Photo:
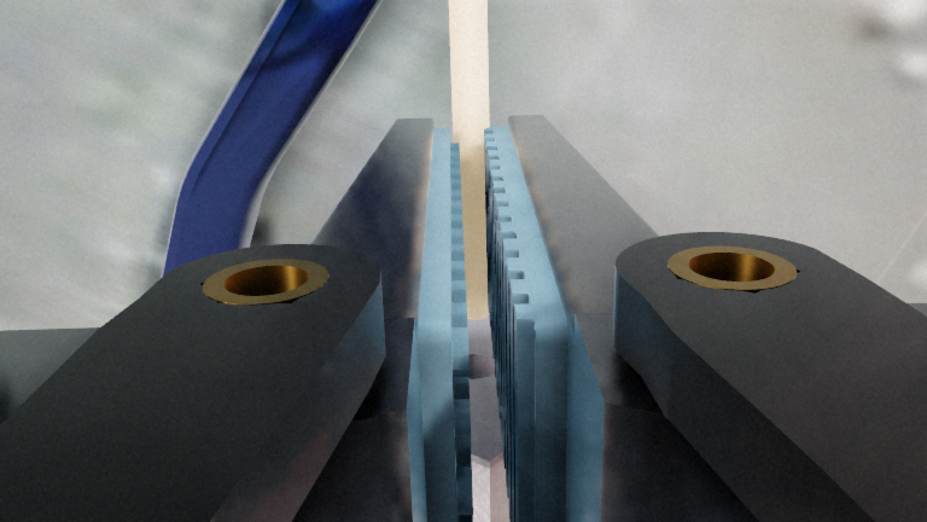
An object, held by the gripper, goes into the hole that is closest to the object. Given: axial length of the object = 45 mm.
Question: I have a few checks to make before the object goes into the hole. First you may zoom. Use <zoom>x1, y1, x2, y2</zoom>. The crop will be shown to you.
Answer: <zoom>290, 50, 680, 440</zoom>
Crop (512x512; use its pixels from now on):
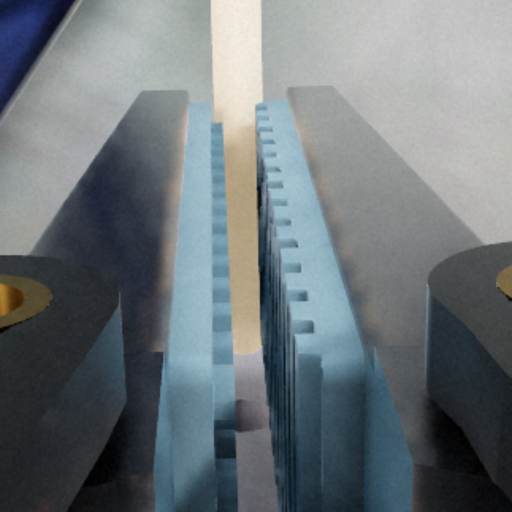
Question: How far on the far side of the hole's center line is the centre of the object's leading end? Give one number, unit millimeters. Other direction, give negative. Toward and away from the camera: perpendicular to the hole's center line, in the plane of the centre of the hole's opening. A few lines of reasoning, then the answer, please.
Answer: Leading end at [244, 349], hole at [241, 415]
Gap along the axis ≈ 5.9 mm
Pushed straight in, it lands at [245, 402]
Its miss has a component of 12.8 px away from the camera
Scale that way ≈ 4.66 px/mm
Offset = 12.8 / 4.66 = 2.7 mm
Answer: 2.7
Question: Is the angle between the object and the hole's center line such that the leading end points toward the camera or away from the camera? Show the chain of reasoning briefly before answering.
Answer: Leading end at [244, 349]
30 mm back along its center line: [236, 42]
If it were straight, that would be at [241, 45]
The difference has a component of 3.7 px away from the camera
At about 1.9 px/mm, that's 3.7 / 1.9 = 1.9 mm
Its rear end leans asin(1.9 / 30) = 4° that way, so its leading end points toward the camera
Answer: toward
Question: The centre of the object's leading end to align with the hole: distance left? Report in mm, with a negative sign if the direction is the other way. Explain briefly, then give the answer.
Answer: Leading end at [244, 349], hole at [241, 415]
Gap along the axis ≈ 5.9 mm
Pushed straight in, it lands at [245, 402]
Its miss has a component of 4.1 px right
Scale that way ≈ 10.02 px/mm
Offset = 4.1 / 10.02 = 0.4 mm
Answer: 0.4
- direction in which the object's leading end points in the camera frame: [0.03, 0.95, 0.30]
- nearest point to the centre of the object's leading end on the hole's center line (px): [240, 361]
